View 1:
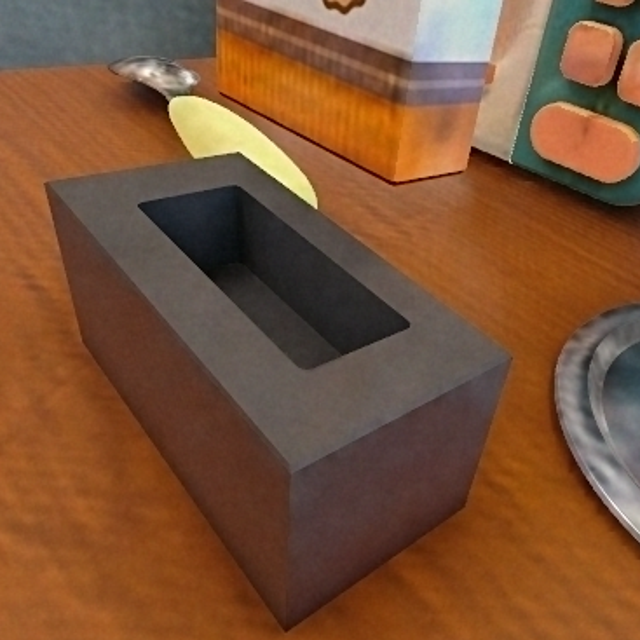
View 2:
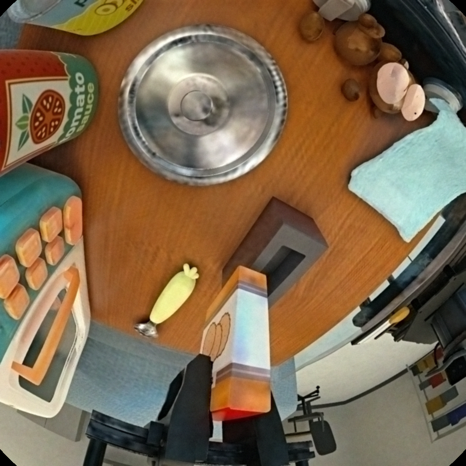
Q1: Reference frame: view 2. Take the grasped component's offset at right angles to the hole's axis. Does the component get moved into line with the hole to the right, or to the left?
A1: right
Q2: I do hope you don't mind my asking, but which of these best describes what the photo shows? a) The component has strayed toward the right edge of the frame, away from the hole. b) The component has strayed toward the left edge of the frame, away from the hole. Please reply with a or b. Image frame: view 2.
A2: b
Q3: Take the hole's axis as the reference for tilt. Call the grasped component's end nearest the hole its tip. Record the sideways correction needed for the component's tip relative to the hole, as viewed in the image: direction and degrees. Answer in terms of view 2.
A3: Left, 4°
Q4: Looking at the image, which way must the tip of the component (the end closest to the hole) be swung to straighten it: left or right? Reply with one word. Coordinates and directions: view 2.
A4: left
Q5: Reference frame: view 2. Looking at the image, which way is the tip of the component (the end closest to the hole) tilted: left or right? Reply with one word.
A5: right
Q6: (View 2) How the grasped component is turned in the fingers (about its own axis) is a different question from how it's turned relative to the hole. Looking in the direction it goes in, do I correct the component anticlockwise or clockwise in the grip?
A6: clockwise
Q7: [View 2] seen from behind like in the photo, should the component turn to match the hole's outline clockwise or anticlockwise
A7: clockwise
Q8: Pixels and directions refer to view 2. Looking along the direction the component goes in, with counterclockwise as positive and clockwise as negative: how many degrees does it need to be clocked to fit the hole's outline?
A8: -3°
